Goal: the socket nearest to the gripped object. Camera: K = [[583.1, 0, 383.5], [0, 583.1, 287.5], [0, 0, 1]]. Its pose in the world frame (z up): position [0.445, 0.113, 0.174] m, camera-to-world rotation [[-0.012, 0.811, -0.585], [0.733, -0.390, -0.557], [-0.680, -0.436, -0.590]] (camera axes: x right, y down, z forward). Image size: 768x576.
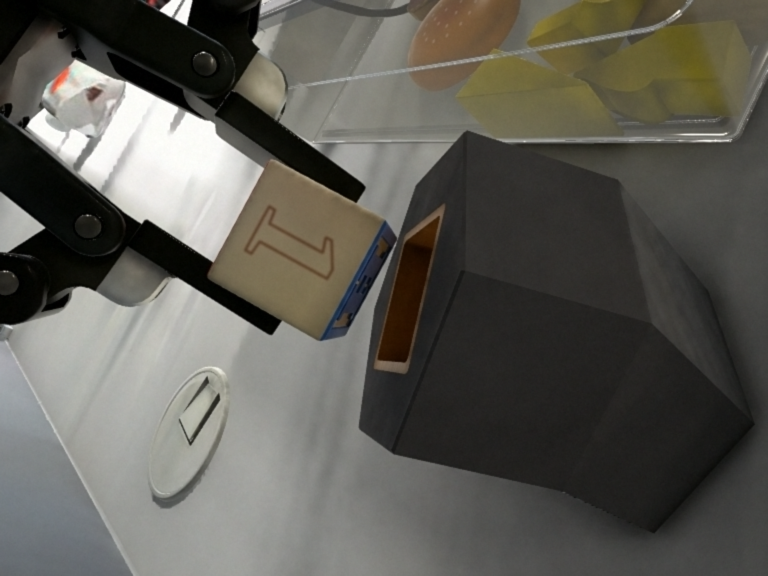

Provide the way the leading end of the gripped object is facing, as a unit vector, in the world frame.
[0.44, 0.52, -0.73]

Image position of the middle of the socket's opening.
(405, 294)

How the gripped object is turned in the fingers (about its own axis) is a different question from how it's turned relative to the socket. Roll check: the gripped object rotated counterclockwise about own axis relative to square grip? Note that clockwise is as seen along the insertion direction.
no

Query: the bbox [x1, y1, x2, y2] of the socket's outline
[376, 212, 441, 362]

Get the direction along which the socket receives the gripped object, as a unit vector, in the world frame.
[0.10, 0.50, -0.86]

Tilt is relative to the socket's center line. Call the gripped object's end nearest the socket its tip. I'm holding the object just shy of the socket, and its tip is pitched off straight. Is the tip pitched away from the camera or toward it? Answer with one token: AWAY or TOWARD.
TOWARD

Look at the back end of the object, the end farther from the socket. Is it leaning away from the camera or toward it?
Away

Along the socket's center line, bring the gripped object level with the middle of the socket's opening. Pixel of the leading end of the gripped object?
(405, 296)

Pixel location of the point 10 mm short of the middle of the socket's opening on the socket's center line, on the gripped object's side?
(366, 283)

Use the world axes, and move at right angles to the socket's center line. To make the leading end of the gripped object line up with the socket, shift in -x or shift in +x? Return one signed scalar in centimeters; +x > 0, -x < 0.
0.0

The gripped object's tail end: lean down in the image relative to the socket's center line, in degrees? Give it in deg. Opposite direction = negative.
-13.2

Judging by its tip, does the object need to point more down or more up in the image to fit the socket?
up

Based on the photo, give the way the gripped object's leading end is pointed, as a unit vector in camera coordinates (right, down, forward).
[0.87, 0.47, -0.12]

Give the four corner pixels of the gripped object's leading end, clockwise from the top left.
(388, 218), (399, 237), (344, 338), (320, 343)

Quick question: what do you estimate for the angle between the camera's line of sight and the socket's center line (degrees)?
77.9 degrees

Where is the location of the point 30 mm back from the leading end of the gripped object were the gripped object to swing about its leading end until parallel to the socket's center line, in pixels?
(240, 251)

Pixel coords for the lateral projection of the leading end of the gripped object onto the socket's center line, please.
(364, 283)

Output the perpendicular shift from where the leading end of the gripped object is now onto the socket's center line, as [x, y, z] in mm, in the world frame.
[-0.5, 0.2, 0.1]

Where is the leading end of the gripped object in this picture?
(364, 285)

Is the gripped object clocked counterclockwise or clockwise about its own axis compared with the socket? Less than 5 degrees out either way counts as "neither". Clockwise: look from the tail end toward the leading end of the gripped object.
clockwise

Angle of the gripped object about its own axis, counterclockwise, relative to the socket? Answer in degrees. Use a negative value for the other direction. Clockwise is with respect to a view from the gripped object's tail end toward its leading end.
-9.9
